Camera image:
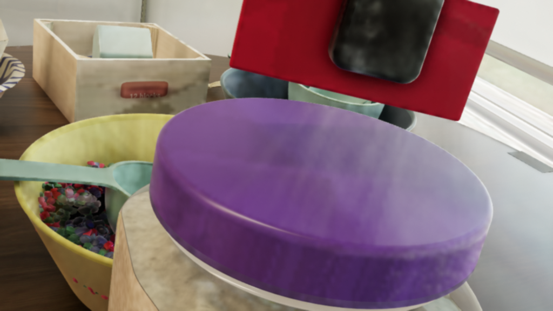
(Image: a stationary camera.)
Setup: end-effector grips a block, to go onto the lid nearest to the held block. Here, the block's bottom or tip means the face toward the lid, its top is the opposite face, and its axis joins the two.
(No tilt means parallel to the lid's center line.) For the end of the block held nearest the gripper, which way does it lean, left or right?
right

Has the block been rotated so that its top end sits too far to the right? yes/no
yes

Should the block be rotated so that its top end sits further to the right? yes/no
no

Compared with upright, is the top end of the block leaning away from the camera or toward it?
away

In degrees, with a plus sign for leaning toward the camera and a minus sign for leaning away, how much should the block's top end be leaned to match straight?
+5°

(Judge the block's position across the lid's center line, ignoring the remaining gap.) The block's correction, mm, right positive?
1.5 mm

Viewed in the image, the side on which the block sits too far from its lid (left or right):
Left

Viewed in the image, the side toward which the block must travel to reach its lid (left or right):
Right
